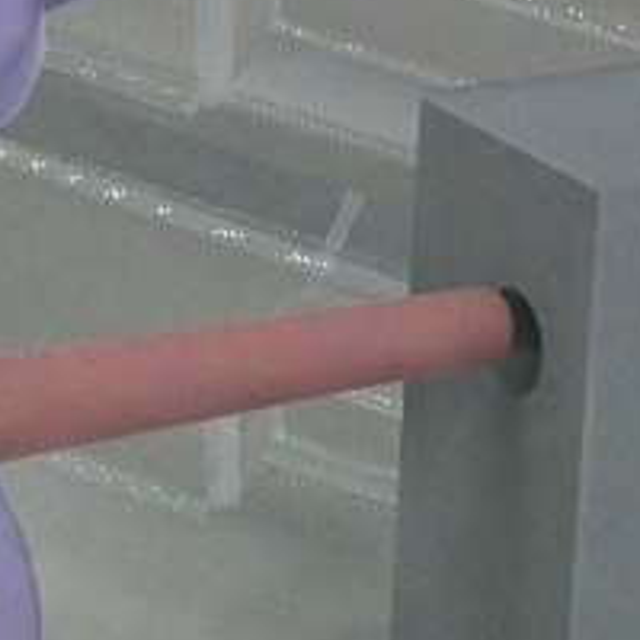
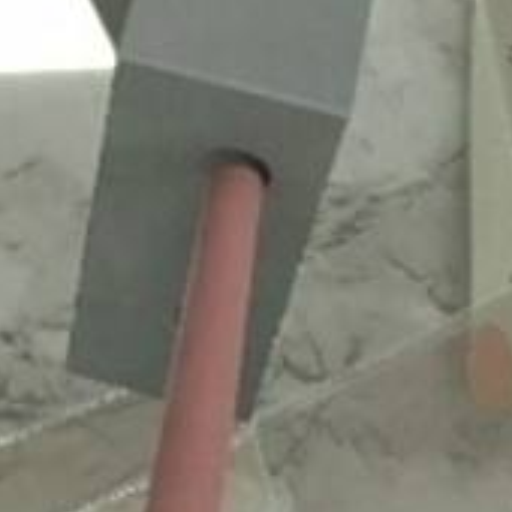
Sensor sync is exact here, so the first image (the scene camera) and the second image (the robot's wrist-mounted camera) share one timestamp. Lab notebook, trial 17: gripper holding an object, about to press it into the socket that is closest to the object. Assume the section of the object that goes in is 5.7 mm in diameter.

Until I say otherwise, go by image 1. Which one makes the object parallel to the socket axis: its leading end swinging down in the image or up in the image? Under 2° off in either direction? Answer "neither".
neither
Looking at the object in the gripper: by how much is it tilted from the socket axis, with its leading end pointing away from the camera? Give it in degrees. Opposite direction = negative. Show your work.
If it were straight, the object would be seen about 59° from end-on
It's seen about 56° from end-on
Its back end leans 59 - 56 = 3° closer to the camera, so its leading end points farther from the camera
=> 3
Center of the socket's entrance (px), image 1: (513,342)
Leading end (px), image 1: (497,322)
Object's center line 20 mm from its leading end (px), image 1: (223,369)
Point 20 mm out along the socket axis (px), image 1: (229,386)
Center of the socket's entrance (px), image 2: (235,170)
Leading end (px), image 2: (236,173)
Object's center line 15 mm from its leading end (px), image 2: (211,327)
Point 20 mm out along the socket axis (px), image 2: (187,374)
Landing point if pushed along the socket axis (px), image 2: (239,161)
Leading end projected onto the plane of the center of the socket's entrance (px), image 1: (516,319)
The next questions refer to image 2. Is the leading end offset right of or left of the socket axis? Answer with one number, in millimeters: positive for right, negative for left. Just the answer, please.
0.2
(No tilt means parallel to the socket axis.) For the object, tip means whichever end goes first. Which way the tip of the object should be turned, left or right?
It should be turned to the right.
